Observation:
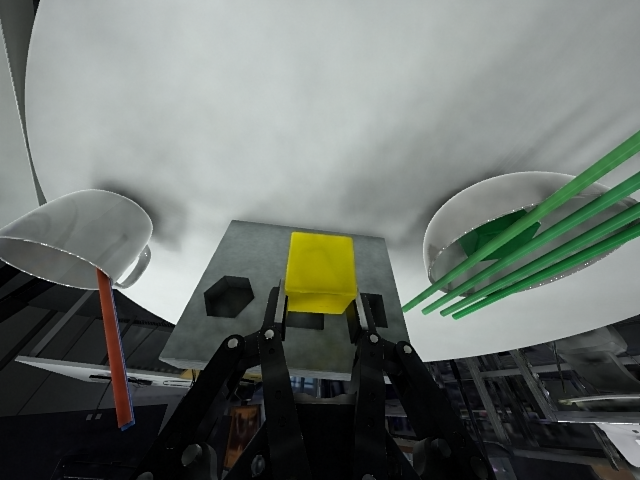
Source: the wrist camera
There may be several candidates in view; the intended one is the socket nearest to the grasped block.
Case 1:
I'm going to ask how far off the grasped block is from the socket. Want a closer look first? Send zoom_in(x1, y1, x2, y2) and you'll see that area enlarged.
zoom_in(250, 240, 400, 390)
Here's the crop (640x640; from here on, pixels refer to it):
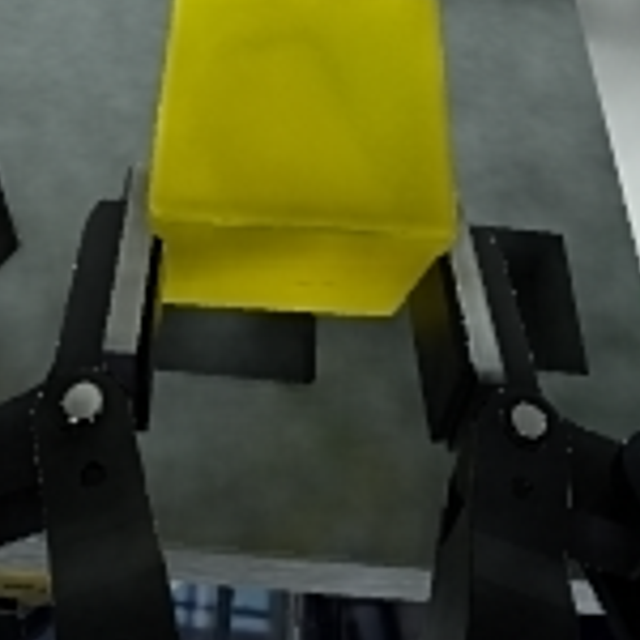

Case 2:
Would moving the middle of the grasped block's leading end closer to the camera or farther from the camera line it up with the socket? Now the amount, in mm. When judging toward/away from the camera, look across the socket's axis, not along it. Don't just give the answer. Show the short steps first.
Leading end at [277, 195], socket at [214, 265]
Gap along the axis ≈ 30.0 mm
Pushed straight in, it lands at [265, 255]
Its miss has a component of 17.6 px farther from the camera
Scale that way ≈ 3.88 px/mm
Offset = 17.6 / 3.88 = 4.5 mm
Answer: closer, 4.5 mm

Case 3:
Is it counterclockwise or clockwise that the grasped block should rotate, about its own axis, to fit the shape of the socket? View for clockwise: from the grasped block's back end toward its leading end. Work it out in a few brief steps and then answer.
Across its leading end, its midline runs from [165, 187] to [387, 203]
Matched to the socket, that would run from [165, 183] to [387, 207]
So it's rolled about 2° counterclockwise
Answer: clockwise

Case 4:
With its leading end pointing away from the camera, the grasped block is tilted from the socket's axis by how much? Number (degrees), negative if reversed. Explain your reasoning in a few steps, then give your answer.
Leading end at [277, 195]
30 mm back along its center line: [293, 136]
If it were straight, that would be at [293, 119]
The difference has a component of 16.1 px closer to the camera
At about 4.34 px/mm, that's 16.1 / 4.34 = 3.7 mm
Its back end leans asin(3.7 / 30) = 7° that way, so its leading end points farther from the camera
Answer: 7

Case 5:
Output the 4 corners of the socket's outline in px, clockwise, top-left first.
[128, 163], [321, 183], [315, 385], [86, 364]

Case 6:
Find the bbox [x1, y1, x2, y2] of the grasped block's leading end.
[151, 88, 391, 318]

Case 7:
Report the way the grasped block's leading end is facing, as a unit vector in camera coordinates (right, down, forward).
[-0.12, 0.57, 0.81]

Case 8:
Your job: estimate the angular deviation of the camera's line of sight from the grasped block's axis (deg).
22 deg

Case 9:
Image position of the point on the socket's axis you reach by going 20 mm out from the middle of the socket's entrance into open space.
[219, 227]
